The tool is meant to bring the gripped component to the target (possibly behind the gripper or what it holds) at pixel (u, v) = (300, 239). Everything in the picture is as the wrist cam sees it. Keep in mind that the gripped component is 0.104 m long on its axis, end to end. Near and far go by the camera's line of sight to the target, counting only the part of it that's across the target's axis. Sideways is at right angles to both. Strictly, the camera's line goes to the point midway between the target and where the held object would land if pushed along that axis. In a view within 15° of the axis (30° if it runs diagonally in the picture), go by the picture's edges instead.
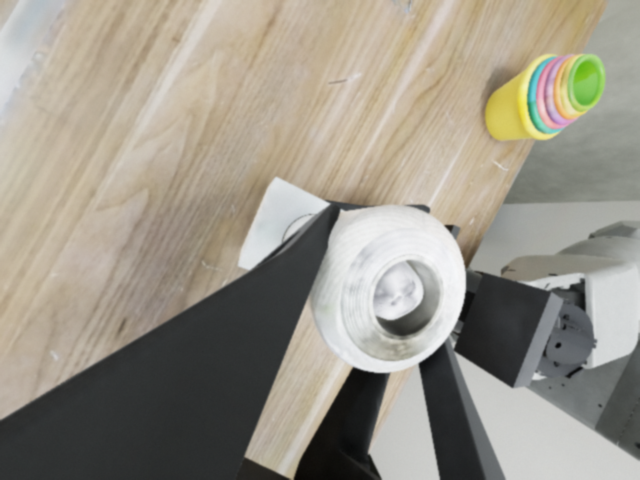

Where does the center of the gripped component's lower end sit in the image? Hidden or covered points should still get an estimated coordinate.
[314, 247]
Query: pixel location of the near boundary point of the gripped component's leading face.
[285, 230]
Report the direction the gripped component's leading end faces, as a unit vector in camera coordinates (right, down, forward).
[-0.26, -0.10, 0.96]
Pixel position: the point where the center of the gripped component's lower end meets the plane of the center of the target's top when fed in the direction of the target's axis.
[313, 246]
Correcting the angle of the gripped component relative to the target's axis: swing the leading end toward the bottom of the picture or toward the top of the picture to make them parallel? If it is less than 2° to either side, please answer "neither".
neither
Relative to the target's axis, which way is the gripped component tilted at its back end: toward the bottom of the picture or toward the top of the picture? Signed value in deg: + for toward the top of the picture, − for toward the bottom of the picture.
0
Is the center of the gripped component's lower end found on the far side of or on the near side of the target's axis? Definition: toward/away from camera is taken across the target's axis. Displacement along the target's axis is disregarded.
far side
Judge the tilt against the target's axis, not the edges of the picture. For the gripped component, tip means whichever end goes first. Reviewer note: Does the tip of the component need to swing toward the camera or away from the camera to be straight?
The tip needs to swing 4° toward the camera.
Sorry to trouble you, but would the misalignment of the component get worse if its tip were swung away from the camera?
Yes
